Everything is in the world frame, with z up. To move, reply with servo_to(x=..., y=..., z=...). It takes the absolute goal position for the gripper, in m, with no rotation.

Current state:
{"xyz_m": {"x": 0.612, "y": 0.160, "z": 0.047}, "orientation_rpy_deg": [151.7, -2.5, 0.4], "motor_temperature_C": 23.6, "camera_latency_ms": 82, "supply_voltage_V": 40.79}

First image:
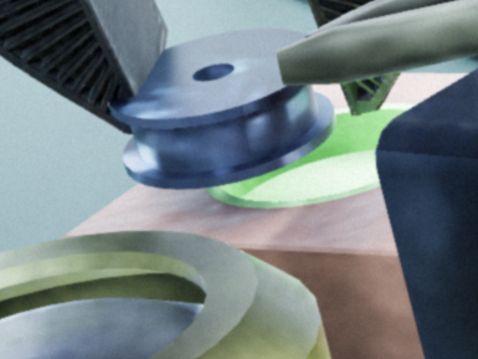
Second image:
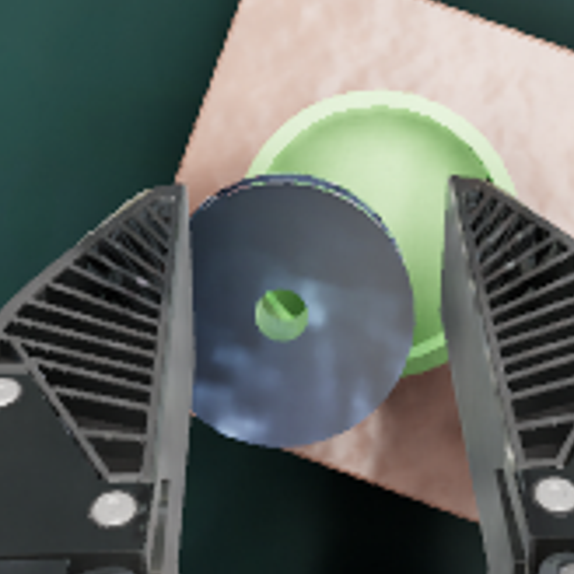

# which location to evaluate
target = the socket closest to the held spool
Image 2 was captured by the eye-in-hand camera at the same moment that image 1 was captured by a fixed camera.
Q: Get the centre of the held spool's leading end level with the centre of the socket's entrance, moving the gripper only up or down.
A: servo_to(x=0.612, y=0.160, z=0.039)

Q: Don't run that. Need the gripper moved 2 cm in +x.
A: servo_to(x=0.632, y=0.160, z=0.047)
